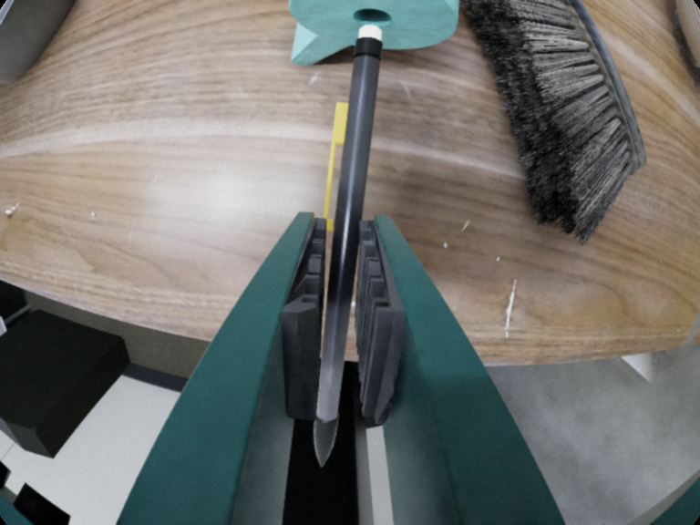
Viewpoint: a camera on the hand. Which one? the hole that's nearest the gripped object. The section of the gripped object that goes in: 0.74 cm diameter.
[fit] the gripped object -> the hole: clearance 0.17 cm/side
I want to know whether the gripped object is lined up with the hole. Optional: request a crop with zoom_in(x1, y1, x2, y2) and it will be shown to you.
zoom_in(310, 0, 460, 150)
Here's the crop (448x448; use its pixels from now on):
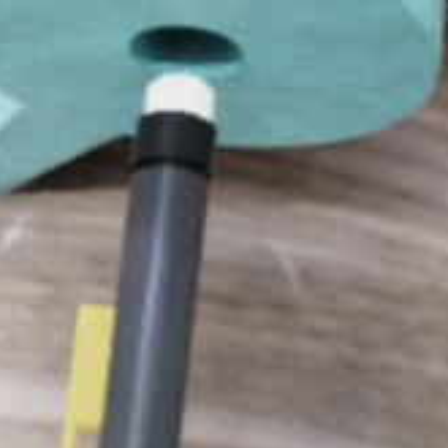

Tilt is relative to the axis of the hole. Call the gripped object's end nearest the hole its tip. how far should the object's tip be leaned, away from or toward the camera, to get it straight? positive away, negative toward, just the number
-3°

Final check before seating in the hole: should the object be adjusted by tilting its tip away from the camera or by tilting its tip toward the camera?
It should be adjusted by tilting its tip 3° toward the camera.

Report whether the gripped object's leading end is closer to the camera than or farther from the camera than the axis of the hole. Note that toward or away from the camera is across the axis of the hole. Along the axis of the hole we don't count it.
farther

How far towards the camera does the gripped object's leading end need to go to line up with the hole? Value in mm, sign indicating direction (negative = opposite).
+1

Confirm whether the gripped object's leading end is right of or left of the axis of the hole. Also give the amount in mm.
0 mm
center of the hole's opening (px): (186, 53)
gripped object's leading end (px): (182, 85)
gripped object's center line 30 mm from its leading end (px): (146, 376)
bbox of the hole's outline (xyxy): [128, 26, 245, 79]
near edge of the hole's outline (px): (190, 26)
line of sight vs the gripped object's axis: 59°
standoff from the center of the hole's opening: 3 mm
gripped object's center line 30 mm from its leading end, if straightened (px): (144, 379)
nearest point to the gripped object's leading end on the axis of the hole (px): (183, 79)
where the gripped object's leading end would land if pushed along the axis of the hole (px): (185, 60)
